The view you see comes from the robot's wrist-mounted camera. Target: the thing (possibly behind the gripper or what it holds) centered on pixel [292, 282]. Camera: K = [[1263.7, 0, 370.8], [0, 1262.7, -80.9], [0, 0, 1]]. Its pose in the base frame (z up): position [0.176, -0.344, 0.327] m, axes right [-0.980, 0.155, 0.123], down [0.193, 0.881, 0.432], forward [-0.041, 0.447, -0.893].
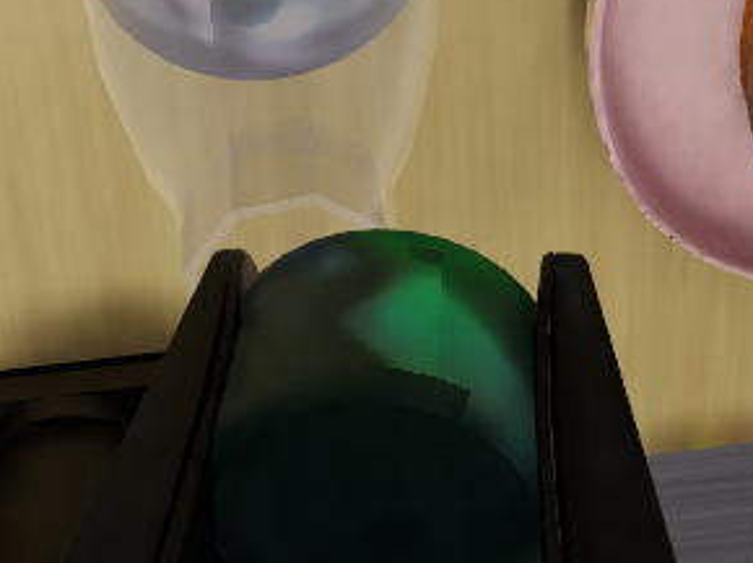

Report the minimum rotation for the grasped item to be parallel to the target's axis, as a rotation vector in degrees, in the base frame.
[-4, -11, 0]
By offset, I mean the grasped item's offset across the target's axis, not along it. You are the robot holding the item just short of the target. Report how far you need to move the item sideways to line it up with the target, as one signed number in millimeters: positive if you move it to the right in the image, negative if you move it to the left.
-9 mm
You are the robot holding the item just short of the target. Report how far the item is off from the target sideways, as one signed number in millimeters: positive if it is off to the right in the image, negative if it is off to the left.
+9 mm
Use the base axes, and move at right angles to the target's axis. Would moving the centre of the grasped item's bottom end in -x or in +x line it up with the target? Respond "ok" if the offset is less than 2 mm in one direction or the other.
+x
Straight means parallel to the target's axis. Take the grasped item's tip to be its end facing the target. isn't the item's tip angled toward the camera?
no
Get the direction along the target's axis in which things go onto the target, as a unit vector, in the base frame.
[0.00, 0.00, -1.00]
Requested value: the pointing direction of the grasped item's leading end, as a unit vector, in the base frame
[-0.19, 0.07, -0.98]
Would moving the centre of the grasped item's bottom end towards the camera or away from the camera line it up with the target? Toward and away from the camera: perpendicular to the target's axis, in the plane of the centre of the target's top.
away
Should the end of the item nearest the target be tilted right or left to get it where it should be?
left
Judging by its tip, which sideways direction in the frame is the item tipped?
Right
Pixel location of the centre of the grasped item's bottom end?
(389, 365)
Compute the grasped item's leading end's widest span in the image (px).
334 px
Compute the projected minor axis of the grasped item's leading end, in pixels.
258 px
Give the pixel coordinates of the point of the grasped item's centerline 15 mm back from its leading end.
(378, 492)
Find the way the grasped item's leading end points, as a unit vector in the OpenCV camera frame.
[0.07, -0.39, 0.92]
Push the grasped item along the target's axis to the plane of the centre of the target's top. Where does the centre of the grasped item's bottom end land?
(362, 218)
